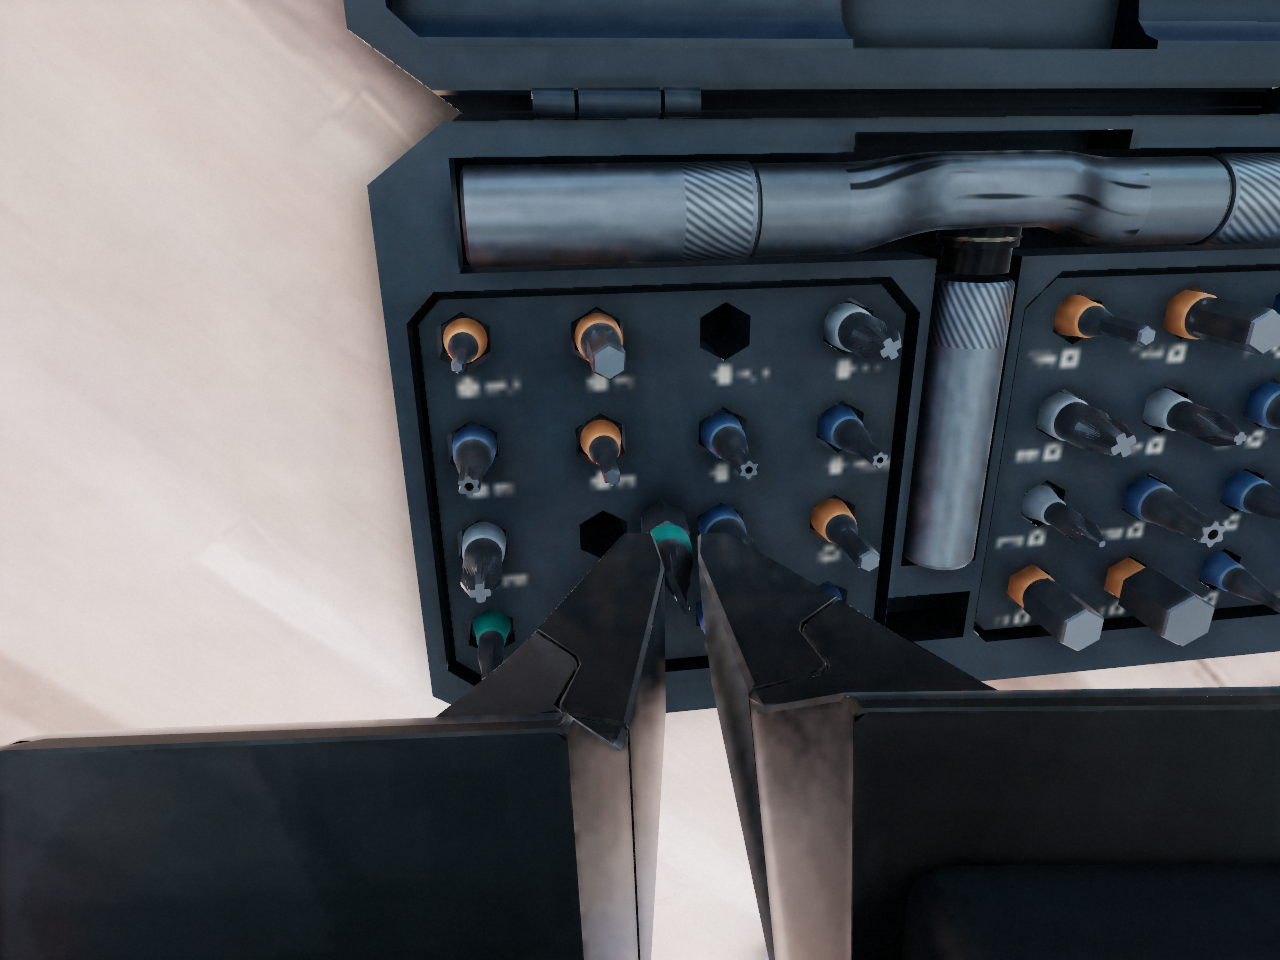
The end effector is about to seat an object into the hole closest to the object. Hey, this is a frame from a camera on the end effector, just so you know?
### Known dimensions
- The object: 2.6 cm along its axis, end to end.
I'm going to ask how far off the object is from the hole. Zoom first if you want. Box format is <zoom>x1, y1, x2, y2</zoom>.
<zoom>530, 340, 820, 630</zoom>
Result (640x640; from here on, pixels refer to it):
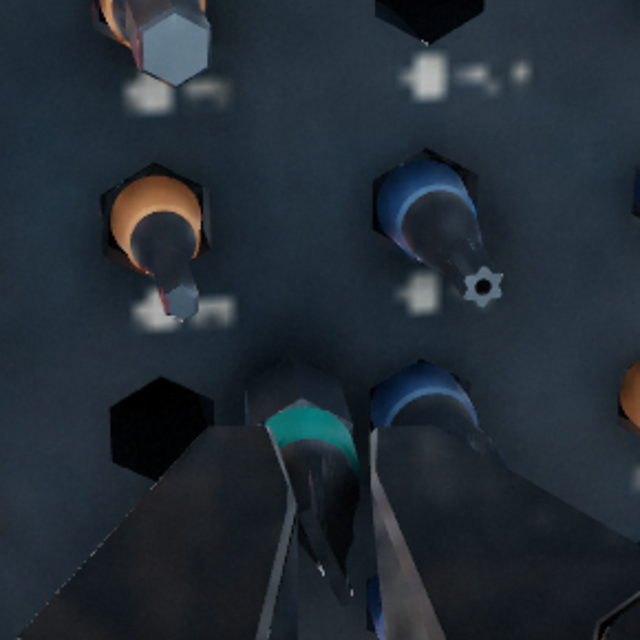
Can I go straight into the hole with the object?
Not yet. Tilt the object's back end 3° right and 7° to the far side, pivoting on its leading end. Shift the object 8.9 mm left. Then guide it straight in.
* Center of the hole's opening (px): (162, 431)
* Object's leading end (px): (291, 405)
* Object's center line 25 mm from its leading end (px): (325, 554)
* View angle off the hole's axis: 26°
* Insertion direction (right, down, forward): [-0.14, -0.36, 0.92]
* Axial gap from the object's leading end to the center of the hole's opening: 1.6 mm
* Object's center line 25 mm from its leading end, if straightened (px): (366, 593)
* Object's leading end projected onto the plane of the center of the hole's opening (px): (287, 395)
